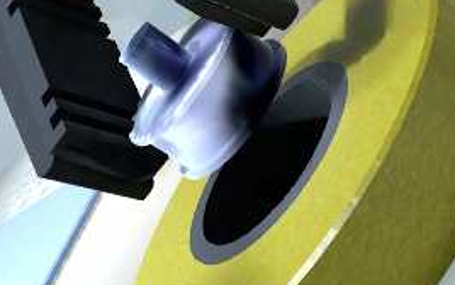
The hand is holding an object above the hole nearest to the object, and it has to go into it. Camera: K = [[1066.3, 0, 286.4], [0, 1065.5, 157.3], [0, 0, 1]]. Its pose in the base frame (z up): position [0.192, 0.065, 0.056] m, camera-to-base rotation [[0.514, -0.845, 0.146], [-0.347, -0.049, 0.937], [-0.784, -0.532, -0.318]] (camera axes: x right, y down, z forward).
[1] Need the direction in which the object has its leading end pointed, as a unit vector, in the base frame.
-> [0.01, 0.02, -1.00]

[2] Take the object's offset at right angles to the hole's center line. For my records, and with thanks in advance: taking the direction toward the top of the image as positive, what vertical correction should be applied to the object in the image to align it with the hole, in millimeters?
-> -3.2 mm

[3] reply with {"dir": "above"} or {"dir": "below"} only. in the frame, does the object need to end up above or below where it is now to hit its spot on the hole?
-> {"dir": "below"}

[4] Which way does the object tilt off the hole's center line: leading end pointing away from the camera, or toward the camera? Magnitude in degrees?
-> Away, 1.2°

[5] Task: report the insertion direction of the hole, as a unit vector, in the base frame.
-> [0.00, 0.00, -1.00]

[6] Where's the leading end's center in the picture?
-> (233, 110)

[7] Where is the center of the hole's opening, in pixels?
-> (263, 160)

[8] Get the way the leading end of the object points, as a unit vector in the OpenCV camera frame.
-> [0.78, 0.52, 0.34]

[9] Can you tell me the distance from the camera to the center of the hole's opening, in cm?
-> 14.0 cm

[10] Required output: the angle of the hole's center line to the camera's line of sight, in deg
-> 72.4°

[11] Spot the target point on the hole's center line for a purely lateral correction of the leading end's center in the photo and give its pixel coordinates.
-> (220, 131)

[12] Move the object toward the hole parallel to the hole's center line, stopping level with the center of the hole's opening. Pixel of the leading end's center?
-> (276, 140)

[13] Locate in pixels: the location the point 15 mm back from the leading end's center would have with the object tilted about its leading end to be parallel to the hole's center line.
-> (137, 45)

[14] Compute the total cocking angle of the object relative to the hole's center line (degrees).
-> 1.3°

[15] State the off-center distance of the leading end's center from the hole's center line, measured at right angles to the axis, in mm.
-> 3.2 mm
